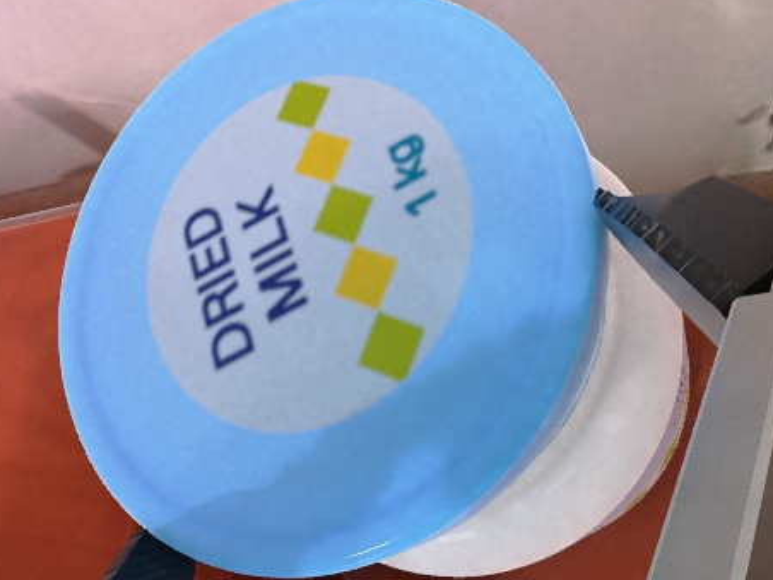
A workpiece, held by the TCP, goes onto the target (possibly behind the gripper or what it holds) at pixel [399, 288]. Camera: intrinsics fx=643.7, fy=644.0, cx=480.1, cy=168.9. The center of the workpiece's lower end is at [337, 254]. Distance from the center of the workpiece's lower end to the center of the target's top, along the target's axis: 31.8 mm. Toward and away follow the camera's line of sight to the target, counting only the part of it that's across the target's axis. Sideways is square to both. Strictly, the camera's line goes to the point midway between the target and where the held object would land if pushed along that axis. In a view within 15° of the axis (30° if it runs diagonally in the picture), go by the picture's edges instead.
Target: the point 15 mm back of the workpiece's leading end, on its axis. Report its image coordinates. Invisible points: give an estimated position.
[301, 238]

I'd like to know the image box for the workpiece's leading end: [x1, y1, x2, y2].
[112, 22, 609, 563]

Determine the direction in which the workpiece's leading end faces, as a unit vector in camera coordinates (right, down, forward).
[0.28, 0.34, 0.90]

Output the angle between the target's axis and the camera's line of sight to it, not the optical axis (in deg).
28 degrees

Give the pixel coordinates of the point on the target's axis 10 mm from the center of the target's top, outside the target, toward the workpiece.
[382, 278]

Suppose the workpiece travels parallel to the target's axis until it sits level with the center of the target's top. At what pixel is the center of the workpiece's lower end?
[397, 289]

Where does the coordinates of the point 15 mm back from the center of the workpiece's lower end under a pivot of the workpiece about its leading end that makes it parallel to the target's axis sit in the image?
[300, 233]

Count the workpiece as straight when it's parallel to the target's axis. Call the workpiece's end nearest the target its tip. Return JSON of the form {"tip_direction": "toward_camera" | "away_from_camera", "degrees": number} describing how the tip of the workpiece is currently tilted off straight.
{"tip_direction": "away_from_camera", "degrees": 3}

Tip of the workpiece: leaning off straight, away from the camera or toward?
Away

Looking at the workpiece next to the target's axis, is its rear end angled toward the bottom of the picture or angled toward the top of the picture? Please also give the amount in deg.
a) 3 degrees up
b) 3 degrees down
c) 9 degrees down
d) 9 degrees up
b

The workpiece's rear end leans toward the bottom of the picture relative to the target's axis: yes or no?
Yes
